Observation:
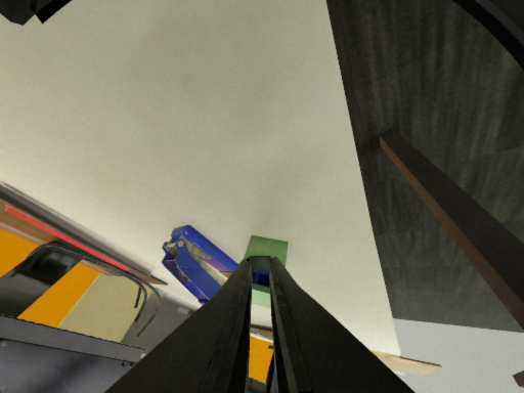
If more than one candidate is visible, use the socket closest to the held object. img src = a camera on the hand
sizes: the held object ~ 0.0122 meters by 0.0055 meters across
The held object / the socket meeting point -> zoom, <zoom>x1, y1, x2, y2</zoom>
<zoom>210, 200, 320, 310</zoom>
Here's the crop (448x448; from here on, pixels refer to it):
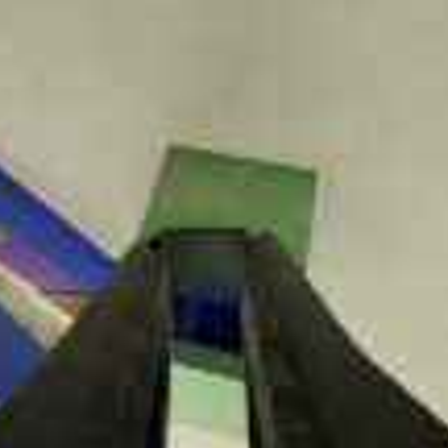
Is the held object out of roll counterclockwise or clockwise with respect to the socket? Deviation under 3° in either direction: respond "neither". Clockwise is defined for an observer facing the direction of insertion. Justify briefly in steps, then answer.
Across its leading end, its midline runs from [173, 309] to [242, 309]
Matched to the socket, that would run from [175, 300] to [241, 317]
So it's rolled about 13° counterclockwise
=> Counterclockwise
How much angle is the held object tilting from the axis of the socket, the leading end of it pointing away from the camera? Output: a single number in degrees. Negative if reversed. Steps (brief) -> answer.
If it were straight, the held object would be seen about 20° from end-on
It's seen about 13° from end-on
Its rear end leans 20 - 13 = 7° towards the camera, so its leading end points away from the camera
=> +7
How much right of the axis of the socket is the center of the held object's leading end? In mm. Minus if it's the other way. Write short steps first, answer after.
Leading end at [208, 309], socket at [224, 321]
Gap along the axis ≈ 6.7 mm
Pushed straight in, it lands at [209, 323]
Its miss has a component of 15.2 px left
Scale that way ≈ 5.39 px/mm
Offset = 15.2 / 5.39 = 2.8 mm
=> -2.8
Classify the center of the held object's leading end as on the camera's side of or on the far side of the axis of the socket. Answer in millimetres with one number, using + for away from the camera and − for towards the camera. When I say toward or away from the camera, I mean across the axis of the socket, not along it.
-0.1
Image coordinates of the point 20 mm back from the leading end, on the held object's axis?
[205, 277]
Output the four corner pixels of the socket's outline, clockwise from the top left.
[190, 288], [269, 306], [261, 356], [178, 336]
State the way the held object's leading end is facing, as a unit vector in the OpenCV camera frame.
[0.01, 0.64, 0.77]
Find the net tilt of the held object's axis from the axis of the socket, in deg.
8
